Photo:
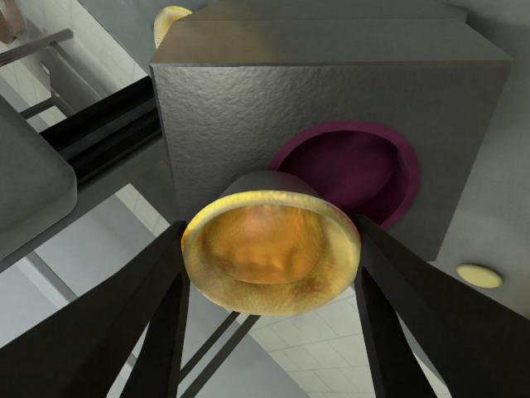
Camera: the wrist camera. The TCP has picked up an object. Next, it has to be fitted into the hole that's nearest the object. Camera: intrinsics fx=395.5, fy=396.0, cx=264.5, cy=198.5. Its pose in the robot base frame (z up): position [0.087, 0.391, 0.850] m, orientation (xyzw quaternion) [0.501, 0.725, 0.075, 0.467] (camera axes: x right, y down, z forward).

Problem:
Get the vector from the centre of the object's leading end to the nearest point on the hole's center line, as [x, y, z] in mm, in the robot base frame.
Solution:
[-5.2, 17.8, -14.4]
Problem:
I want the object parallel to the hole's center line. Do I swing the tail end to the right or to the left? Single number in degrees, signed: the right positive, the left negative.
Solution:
-0.7
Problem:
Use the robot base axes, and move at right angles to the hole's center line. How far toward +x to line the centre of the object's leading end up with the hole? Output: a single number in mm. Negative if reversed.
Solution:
-5.2
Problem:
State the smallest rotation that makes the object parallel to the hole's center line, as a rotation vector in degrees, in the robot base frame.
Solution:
[1, -1, 1]
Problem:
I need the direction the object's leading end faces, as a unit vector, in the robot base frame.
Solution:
[0.15, -0.61, -0.78]
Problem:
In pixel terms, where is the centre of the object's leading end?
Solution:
(268, 207)
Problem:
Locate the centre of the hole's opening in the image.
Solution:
(339, 190)
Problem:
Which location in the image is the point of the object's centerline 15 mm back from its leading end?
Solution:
(269, 241)
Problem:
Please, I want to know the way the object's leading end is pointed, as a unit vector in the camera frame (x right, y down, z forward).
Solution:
[-0.02, -0.65, 0.76]
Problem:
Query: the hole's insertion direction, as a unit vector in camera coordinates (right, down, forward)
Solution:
[-0.01, -0.64, 0.77]
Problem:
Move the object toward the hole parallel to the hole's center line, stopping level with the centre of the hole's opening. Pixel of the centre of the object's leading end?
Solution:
(268, 200)
